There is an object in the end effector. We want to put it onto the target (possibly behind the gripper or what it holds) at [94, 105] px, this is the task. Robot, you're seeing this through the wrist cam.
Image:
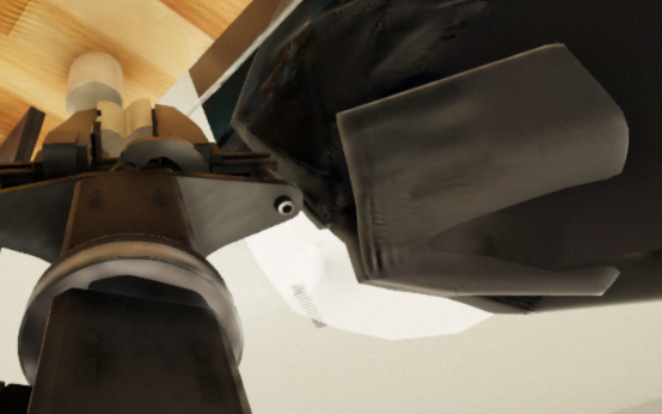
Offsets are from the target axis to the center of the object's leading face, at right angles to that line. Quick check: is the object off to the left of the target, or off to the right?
It's off to the right.
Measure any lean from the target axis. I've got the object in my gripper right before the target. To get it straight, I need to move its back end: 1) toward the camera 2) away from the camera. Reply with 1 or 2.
2
